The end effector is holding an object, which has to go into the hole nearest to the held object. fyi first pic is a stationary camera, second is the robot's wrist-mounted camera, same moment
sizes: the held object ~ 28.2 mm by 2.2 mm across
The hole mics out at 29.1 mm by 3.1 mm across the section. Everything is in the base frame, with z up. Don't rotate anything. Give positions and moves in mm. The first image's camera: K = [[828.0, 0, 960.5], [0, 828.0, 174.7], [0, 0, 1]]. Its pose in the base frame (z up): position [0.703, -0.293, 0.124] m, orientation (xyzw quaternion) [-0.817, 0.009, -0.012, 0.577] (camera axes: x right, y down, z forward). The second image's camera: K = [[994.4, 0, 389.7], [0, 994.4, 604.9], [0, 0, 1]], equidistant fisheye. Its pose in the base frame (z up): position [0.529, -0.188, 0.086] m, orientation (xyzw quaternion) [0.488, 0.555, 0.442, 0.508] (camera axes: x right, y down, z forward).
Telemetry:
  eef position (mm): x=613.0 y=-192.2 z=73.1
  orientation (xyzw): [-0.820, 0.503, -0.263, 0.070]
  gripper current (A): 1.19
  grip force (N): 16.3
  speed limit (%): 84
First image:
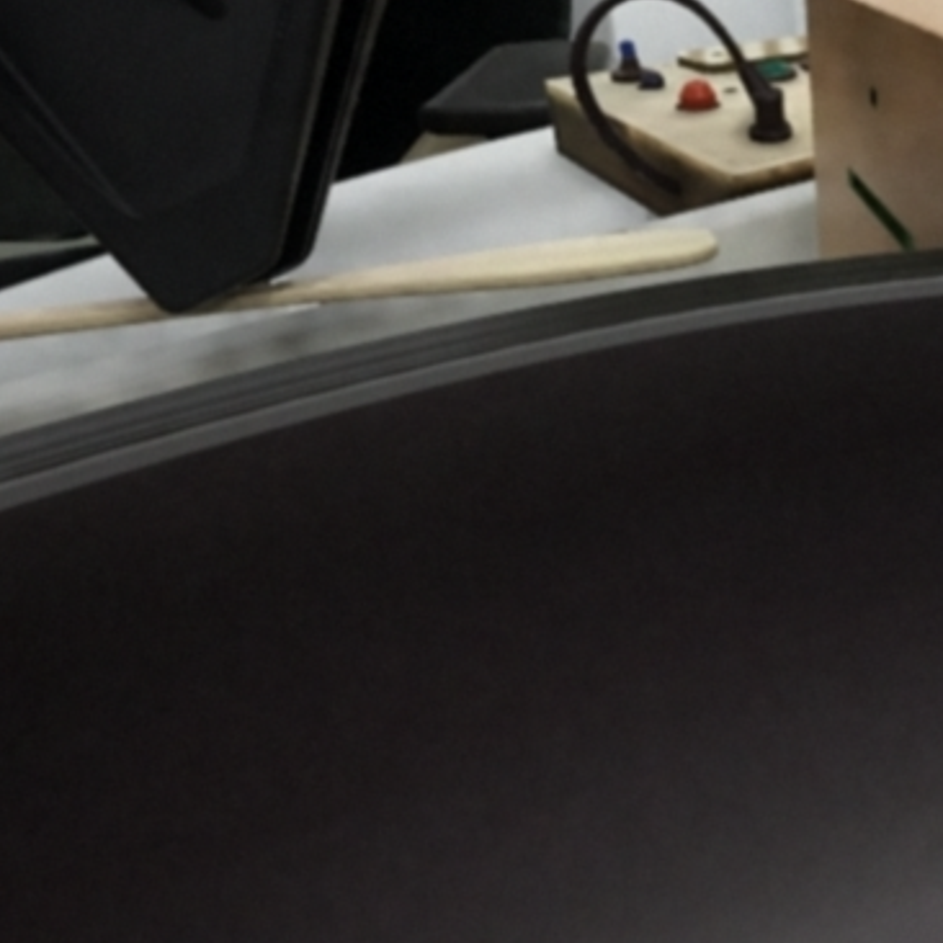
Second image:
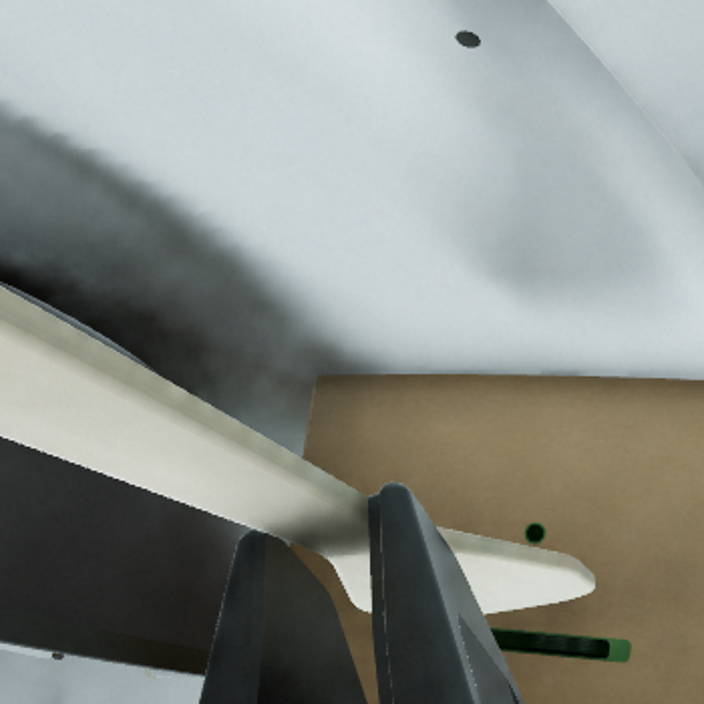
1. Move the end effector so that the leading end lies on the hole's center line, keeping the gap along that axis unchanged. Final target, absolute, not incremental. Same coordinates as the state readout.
x=614.1 y=-195.0 z=76.3
